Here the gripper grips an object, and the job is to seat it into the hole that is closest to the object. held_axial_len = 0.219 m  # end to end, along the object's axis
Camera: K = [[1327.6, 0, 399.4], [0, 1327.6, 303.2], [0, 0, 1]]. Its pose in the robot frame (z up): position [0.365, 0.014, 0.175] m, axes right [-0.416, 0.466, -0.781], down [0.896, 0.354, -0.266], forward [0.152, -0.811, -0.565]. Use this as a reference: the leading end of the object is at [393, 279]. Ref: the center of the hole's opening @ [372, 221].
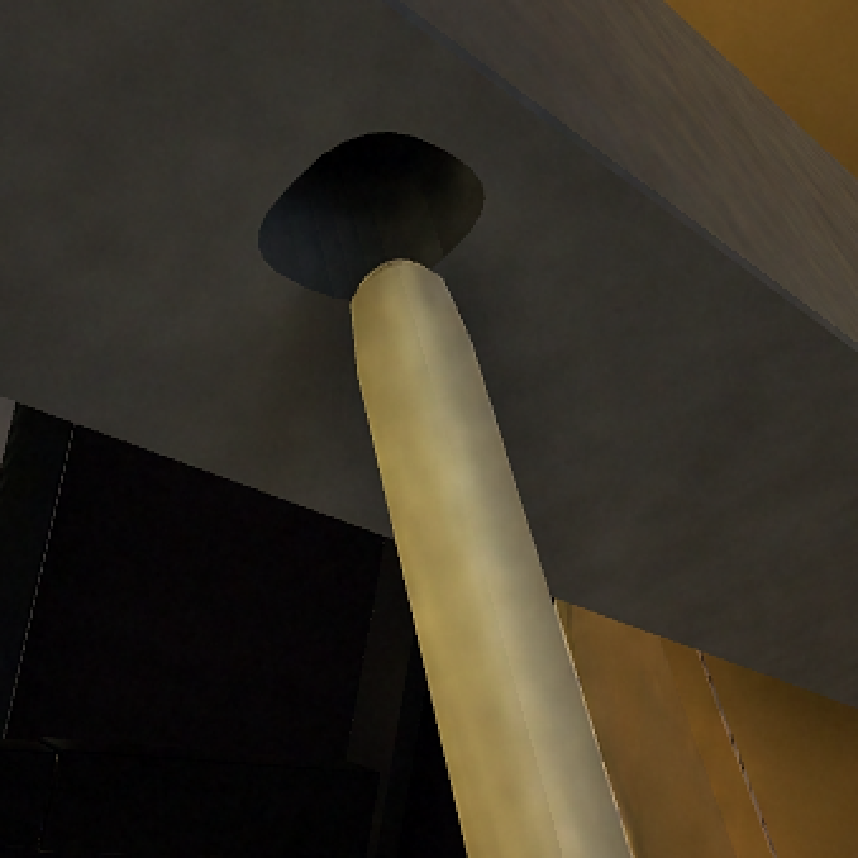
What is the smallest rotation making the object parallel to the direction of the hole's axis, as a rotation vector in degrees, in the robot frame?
[4, -2, 6]

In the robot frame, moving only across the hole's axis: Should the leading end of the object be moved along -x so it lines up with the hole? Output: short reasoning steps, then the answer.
Move right ≈ -0.1 mm, along [-0.65, 0.35, -0.67]
Move to the far side ≈ 1.7 mm, along [0.60, -0.32, -0.74]
x: -0.1 × -0.65 + 1.7 × 0.6 = 1.1 mm
=> No

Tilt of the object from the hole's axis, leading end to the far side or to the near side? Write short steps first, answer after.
If it were straight, the object would be seen about 49° from end-on
It's seen about 56° from end-on
Its back end leans 56 - 49 = 7° to the far side, so its leading end points to the near side
=> Near side

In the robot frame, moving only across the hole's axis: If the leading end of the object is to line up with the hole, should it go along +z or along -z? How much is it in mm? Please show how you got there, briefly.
Move right ≈ -0.1 mm, along [-0.65, 0.35, -0.67]
Move to the far side ≈ 1.7 mm, along [0.60, -0.32, -0.74]
z: -0.1 × -0.67 + 1.7 × -0.74 = -1.2 mm
=> -z, 1.2 mm

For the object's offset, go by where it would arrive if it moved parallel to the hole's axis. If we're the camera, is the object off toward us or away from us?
toward us

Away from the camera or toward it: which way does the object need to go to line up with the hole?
away

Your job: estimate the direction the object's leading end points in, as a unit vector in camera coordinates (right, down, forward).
[-0.22, -0.81, 0.54]

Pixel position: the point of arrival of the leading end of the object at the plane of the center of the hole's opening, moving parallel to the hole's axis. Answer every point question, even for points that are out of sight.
[367, 188]

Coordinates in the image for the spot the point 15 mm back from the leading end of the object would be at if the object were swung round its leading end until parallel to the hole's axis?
[512, 683]

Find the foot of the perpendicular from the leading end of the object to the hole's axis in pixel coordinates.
[398, 311]
